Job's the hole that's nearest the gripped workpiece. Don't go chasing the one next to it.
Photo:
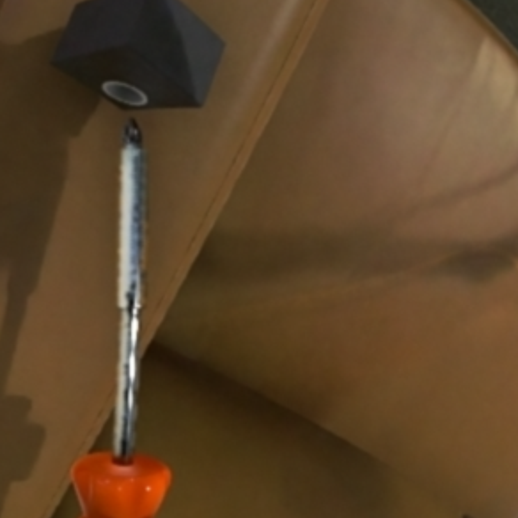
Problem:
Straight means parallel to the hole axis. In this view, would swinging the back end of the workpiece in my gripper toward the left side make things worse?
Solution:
No

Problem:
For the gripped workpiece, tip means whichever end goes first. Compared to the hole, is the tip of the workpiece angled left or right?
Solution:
Left.

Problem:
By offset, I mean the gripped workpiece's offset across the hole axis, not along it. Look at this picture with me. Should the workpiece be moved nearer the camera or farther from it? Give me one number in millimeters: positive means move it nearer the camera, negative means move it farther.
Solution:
+6.4 mm

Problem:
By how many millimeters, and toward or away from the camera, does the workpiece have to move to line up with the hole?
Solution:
6.4 mm toward the camera.

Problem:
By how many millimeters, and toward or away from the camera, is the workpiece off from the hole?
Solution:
6.4 mm away from the camera.

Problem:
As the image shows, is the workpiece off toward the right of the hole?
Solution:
Yes

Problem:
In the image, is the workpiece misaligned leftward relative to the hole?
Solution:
No

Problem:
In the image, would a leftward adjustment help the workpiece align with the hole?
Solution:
Yes

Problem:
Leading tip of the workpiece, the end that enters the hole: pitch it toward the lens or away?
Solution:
Toward the lens

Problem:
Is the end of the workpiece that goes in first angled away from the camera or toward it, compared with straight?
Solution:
away

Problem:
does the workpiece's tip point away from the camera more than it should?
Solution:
yes
